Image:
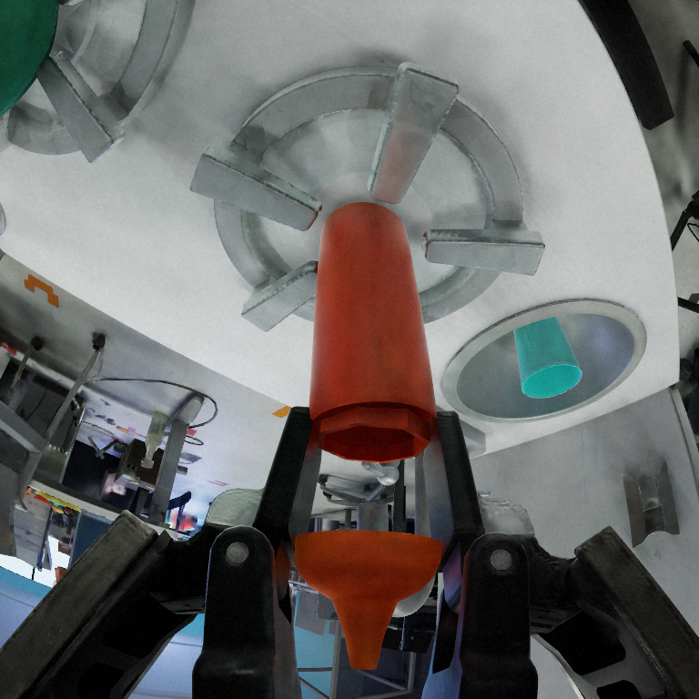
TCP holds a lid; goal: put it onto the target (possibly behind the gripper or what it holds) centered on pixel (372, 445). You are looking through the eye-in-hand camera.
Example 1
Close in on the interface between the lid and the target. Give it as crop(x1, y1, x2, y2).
crop(160, 279, 580, 699)
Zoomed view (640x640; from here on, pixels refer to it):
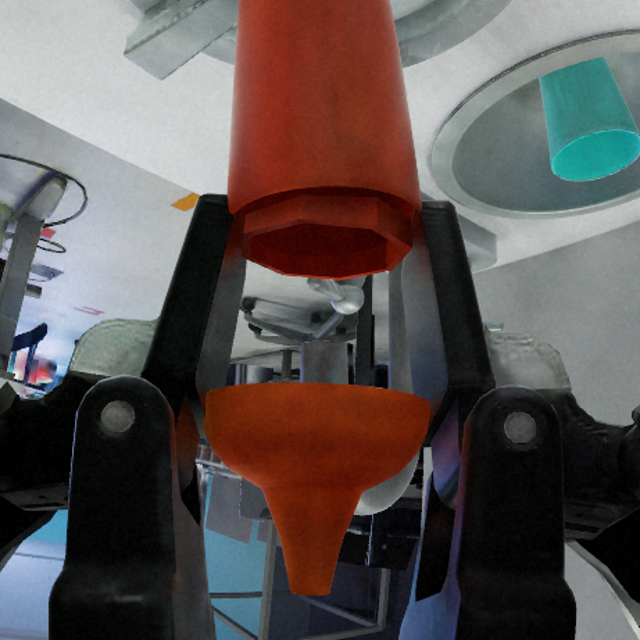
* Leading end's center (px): (315, 410)
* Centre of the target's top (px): (324, 254)
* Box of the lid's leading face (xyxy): [200, 377, 431, 431]
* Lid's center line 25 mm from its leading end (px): (302, 567)
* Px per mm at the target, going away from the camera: 2.0
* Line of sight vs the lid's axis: 77°
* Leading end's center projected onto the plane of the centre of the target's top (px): (323, 253)

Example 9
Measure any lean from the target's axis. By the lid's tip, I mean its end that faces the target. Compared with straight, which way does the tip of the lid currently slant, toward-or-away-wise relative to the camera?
Away from the camera

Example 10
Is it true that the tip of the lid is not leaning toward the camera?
Yes

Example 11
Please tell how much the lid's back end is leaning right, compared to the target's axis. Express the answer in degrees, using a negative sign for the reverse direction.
-1
